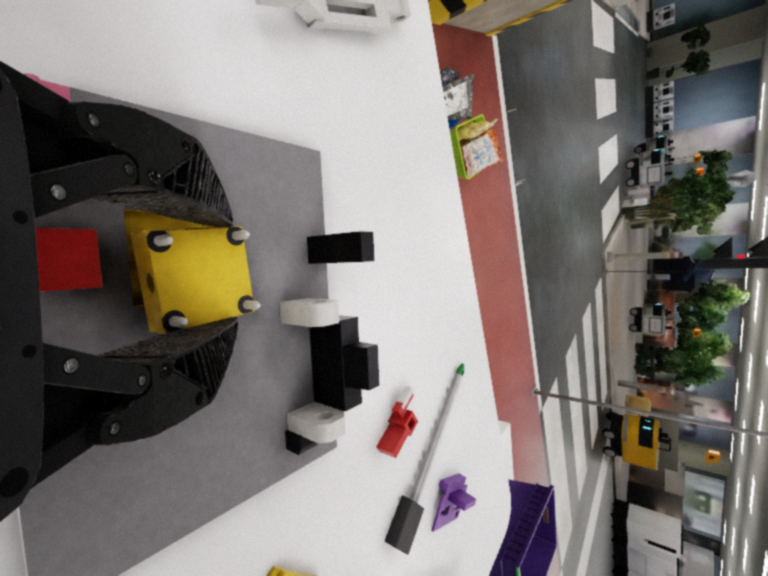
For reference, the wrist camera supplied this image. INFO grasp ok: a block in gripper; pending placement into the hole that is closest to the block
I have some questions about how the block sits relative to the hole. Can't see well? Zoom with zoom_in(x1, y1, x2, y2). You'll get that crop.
zoom_in(50, 130, 300, 380)
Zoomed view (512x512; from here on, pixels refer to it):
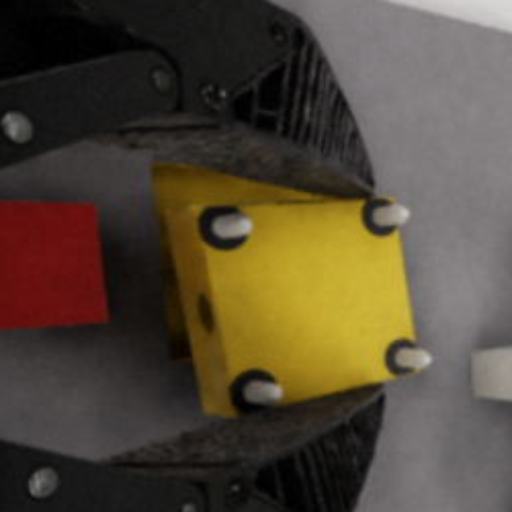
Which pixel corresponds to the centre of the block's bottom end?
[285, 299]
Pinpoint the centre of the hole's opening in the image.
[268, 260]
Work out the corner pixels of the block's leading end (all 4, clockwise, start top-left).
[162, 213], [356, 203], [383, 368], [201, 411]
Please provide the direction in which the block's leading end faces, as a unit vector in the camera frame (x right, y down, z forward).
[-0.78, -0.01, 0.62]
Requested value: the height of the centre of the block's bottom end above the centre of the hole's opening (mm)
8.8 mm
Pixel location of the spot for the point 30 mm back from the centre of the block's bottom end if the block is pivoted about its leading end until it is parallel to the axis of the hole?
[343, 299]
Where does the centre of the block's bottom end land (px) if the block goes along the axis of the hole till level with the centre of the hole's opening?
[270, 299]
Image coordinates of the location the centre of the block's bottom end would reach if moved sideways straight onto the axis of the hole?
[283, 259]
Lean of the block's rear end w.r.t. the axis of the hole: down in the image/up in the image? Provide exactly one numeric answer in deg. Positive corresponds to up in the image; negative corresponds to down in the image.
1
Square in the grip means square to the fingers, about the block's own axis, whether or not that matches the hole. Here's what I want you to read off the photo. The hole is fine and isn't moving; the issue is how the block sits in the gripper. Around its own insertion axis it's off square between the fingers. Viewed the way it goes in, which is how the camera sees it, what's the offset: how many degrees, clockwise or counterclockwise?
7 degrees counterclockwise
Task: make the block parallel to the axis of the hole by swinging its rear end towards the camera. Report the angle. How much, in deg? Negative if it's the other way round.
1
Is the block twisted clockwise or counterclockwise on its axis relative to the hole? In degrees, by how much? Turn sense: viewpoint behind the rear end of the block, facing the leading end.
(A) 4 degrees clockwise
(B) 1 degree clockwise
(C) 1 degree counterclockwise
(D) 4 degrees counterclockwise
D
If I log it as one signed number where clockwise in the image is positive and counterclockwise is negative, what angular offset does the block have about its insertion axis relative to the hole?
-4°
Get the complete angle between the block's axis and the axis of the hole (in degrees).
1 degree
